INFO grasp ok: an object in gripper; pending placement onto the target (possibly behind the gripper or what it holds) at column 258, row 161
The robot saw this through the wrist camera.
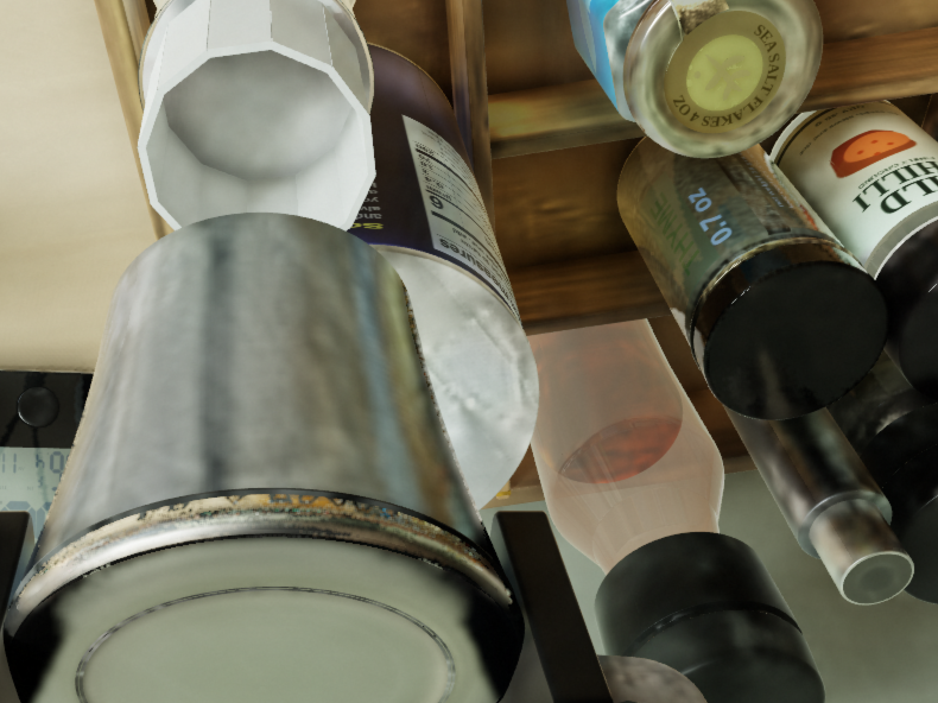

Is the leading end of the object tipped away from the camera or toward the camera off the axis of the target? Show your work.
If it were straight, the object would be seen about 31° from end-on
It's seen about 45° from end-on
Its rear end leans 45 - 31 = 14° away from the camera, so its leading end points toward the camera
Answer: toward
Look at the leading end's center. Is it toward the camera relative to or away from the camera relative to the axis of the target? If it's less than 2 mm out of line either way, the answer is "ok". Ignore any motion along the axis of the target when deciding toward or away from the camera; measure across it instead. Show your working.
Leading end at [262, 332], target at [258, 161]
Gap along the axis ≈ 39.3 mm
Pushed straight on, it lands at [260, 219]
Its miss has a component of 58.0 px away from the camera
Scale that way ≈ 5.24 px/mm
Offset = 58.0 / 5.24 = 11.1 mm
Answer: away
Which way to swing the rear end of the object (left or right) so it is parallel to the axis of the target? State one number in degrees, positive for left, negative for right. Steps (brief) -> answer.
Leading end at [262, 332]
50 mm back along its center line: [266, 606]
If it were straight, that would be at [265, 545]
The difference has a component of 0.2 px right
At about 7.95 px/mm, that's 0.2 / 7.95 = 0.0 mm
Its rear end leans asin(0.0 / 50) = 0° that way
Answer: 0
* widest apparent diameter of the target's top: 237 px
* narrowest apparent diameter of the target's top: 222 px
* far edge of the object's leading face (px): [263, 430]
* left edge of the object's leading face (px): [107, 332]
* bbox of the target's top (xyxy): [138, 41, 375, 266]
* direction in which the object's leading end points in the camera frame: [-0.06, -0.79, 0.61]
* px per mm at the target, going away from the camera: 5.4
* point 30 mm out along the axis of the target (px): [259, 239]
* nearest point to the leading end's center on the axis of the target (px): [259, 268]
